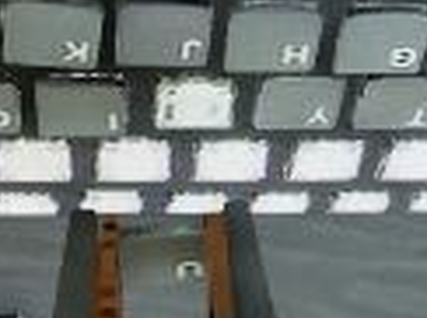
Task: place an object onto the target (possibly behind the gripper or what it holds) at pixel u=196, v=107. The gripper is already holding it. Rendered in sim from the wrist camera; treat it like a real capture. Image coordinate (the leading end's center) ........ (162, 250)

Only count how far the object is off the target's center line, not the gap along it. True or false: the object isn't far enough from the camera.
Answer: True
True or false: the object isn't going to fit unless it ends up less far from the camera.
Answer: False
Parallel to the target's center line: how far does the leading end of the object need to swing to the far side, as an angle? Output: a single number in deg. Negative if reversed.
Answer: 0.3
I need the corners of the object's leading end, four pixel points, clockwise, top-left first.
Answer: (110, 227), (211, 222), (210, 271), (116, 276)
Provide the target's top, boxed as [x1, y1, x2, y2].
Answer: [156, 83, 238, 129]
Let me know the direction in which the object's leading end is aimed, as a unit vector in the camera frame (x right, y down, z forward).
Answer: [-0.09, -0.80, 0.60]
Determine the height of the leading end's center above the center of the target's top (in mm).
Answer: 32.4 mm
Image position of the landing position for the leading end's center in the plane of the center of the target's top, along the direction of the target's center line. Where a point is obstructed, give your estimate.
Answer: (156, 91)
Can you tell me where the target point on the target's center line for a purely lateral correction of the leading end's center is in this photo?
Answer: (206, 263)
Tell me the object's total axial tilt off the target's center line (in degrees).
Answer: 0.3°
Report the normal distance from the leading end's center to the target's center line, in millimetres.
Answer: 8.5 mm
